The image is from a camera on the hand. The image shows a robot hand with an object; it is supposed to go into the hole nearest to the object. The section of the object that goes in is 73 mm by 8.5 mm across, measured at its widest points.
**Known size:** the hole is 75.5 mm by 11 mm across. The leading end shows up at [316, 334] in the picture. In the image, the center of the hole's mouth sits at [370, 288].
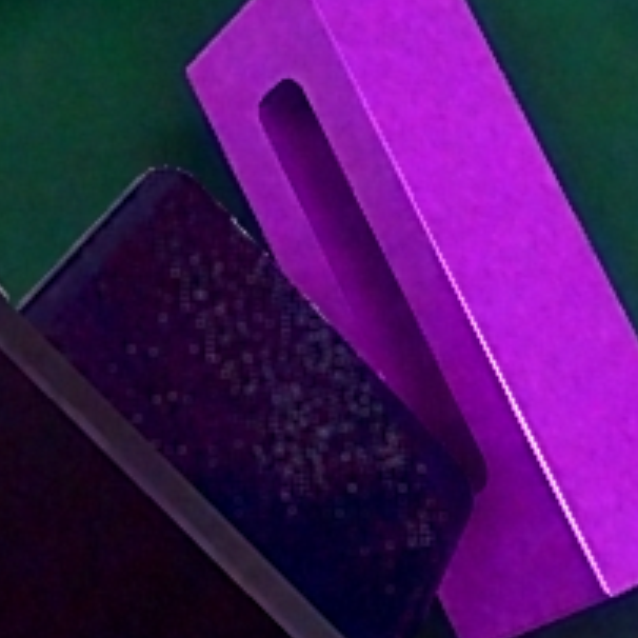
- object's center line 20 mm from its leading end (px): [272, 401]
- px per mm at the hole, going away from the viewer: 4.7
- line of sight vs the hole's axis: 41.5 degrees
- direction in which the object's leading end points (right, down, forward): [0.44, -0.59, 0.67]
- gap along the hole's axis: 18.1 mm
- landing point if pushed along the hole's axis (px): [392, 313]
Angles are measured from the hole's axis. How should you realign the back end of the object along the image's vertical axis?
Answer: Tilt it up
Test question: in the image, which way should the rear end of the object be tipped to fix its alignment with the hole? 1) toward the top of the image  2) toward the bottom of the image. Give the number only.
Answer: 1
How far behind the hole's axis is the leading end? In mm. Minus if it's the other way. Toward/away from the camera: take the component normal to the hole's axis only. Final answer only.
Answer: -3.5
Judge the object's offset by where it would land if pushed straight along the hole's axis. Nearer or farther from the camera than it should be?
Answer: nearer
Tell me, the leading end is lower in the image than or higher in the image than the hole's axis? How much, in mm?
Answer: 4.9 mm lower
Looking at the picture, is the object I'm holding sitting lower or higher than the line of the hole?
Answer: lower
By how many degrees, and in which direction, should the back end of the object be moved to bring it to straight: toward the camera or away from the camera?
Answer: 16.4°, away from the camera
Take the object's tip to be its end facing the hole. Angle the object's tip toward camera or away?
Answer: toward
